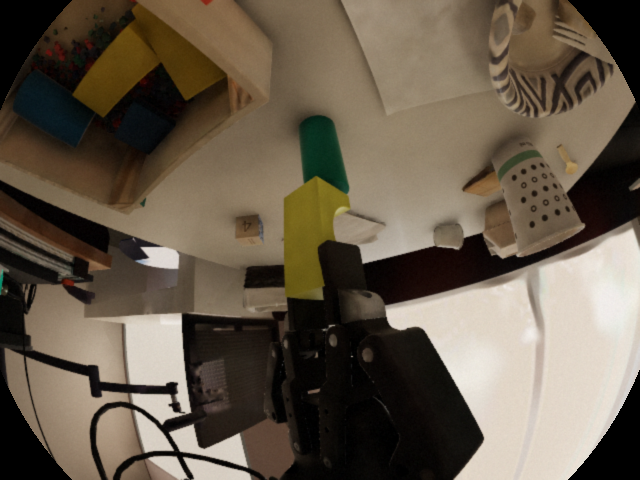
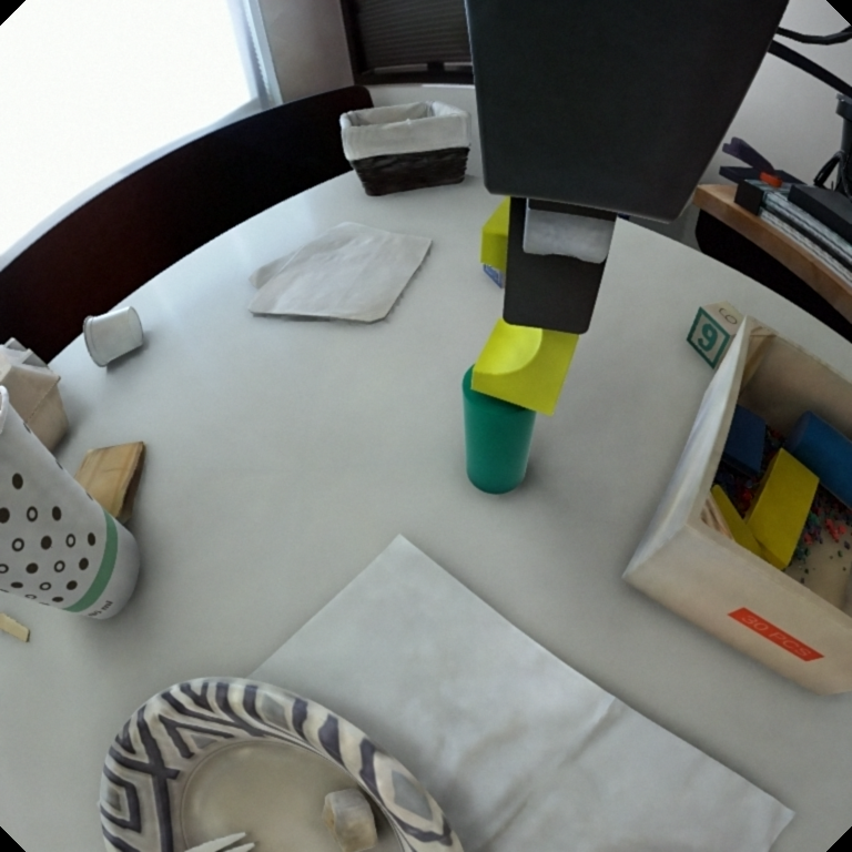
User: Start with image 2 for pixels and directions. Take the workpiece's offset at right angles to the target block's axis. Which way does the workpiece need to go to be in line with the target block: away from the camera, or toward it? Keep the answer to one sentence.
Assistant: It needs to go toward the camera.

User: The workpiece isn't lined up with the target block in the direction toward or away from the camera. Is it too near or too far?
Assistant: Too far

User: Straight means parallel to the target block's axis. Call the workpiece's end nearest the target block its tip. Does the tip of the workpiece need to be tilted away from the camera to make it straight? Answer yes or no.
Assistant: no

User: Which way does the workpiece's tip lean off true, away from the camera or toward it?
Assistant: Away

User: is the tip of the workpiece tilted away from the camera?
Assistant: yes

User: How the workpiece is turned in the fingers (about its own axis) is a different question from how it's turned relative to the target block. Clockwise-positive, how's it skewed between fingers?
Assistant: +12°

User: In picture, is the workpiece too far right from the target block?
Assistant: Yes

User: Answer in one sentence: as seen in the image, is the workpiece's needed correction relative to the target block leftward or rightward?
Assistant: Its needed correction is leftward.

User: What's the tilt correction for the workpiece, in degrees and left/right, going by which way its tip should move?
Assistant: 4° right

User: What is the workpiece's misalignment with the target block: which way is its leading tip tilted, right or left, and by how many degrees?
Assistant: Left, 4 degrees
